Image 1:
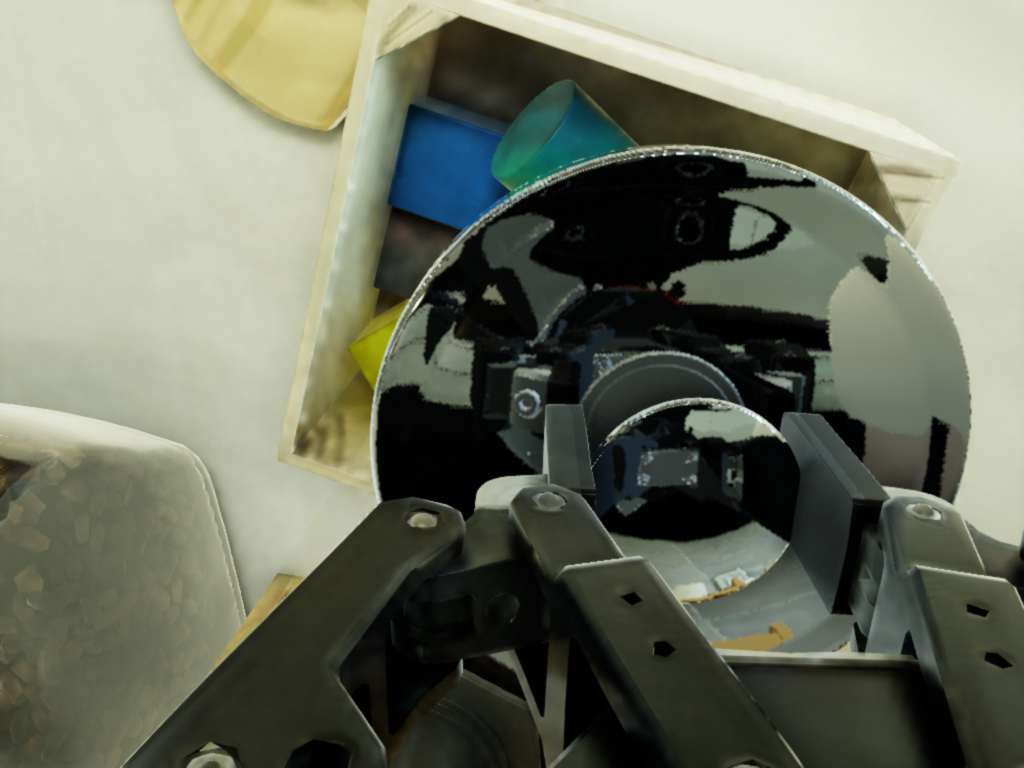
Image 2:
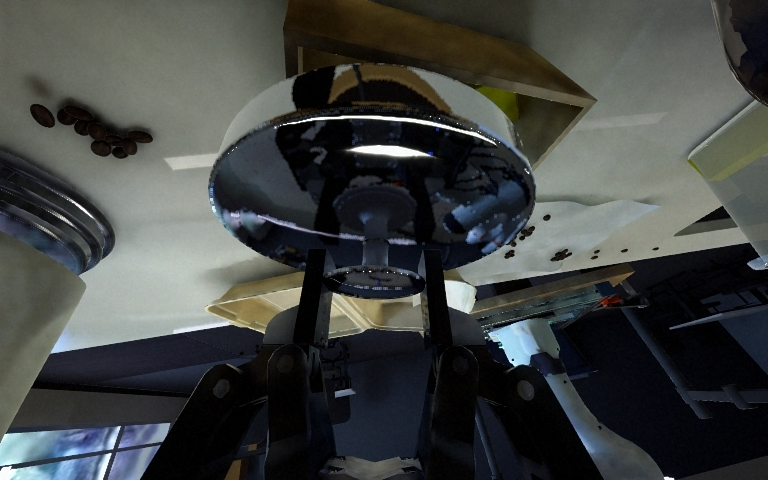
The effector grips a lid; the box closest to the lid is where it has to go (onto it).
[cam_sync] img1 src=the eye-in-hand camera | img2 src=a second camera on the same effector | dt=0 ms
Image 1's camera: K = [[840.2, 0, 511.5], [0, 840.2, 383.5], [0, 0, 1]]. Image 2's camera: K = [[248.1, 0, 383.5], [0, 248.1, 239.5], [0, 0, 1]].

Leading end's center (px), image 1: x=656, y=430
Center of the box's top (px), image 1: x=567, y=333
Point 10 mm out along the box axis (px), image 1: x=562, y=349
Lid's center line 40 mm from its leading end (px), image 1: x=690, y=507
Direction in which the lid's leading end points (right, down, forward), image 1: [0.01, -0.30, 0.95]
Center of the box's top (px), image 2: x=413, y=197
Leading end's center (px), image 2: x=375, y=206
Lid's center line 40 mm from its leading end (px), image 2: x=374, y=289
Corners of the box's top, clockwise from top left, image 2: x=278, y=24, x=599, y=99, x=459, y=255, x=296, y=258
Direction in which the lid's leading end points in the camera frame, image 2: [0.00, -0.90, 0.44]
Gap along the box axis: 17 mm
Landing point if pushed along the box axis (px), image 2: x=371, y=182
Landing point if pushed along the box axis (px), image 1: x=658, y=399
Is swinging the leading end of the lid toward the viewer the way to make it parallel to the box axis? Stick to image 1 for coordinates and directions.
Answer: Yes
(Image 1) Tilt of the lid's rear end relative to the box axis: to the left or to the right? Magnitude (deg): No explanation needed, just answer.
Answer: Right, 8.7°
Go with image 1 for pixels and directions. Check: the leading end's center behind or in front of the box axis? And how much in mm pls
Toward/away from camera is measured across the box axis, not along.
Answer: Behind, 13 mm
